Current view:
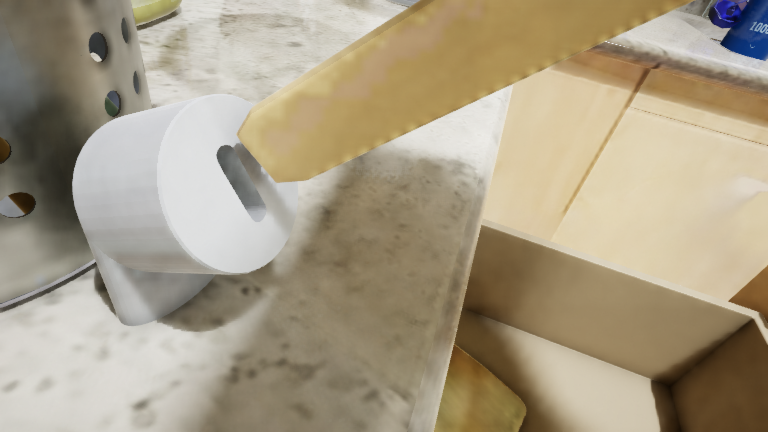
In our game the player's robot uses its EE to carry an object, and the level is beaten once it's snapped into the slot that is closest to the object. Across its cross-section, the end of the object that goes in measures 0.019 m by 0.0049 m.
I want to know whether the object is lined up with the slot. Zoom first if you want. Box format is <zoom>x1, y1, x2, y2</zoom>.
<zoom>150, 0, 560, 410</zoom>
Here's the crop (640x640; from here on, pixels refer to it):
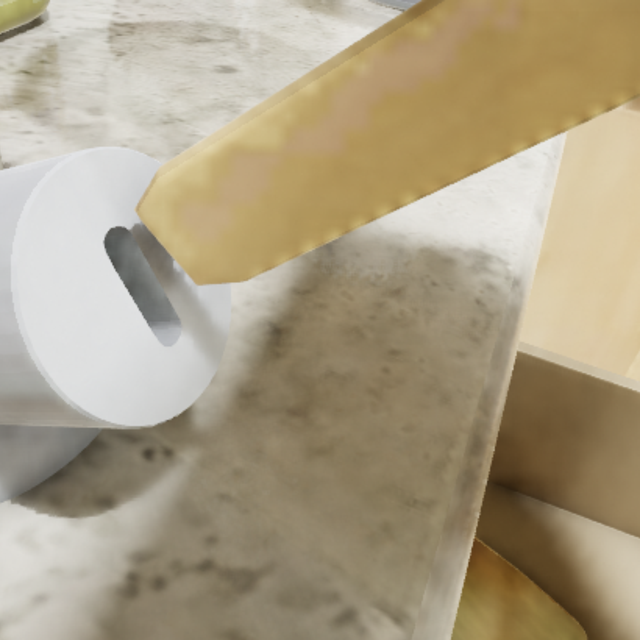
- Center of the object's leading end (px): (170, 245)
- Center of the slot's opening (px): (145, 288)
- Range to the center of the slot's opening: 9.7 cm
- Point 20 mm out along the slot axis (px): (257, 277)
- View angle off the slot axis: 44.9°
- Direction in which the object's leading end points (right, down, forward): [-0.78, 0.25, 0.57]
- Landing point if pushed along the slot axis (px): (146, 249)
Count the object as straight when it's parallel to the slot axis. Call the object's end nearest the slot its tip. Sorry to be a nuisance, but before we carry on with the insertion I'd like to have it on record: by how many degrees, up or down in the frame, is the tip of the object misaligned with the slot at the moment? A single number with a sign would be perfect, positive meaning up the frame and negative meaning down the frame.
-13.9°
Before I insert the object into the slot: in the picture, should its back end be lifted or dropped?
Dropped
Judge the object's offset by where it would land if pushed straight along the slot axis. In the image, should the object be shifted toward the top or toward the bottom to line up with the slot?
Toward the bottom
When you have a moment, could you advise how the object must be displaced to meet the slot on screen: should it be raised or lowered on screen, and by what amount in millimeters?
Lowered, 5.7 mm
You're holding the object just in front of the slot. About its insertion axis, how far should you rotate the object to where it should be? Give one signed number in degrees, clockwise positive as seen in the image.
+2.5°
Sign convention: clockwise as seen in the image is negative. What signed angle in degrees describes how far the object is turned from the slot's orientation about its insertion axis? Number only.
2.5
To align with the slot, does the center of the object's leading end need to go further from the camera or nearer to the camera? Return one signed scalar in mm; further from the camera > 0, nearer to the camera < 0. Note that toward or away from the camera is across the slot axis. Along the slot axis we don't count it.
-1.5
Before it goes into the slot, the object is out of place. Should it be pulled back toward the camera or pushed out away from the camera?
Pulled back
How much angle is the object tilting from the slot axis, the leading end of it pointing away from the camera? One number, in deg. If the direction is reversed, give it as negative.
7.4
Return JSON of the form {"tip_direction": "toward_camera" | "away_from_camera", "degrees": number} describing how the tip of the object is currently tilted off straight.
{"tip_direction": "away_from_camera", "degrees": 7.4}
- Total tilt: 15.7°
